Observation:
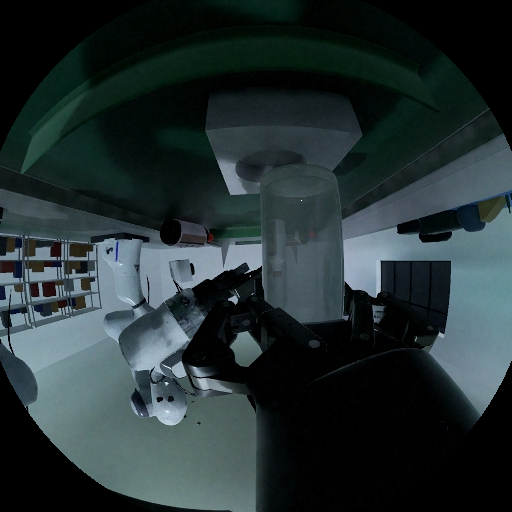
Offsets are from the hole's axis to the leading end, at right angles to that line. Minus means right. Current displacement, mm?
-22 mm
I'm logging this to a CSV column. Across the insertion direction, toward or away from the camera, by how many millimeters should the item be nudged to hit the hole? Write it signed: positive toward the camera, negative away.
-4
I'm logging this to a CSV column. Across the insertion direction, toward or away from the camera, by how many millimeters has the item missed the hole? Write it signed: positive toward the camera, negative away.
4
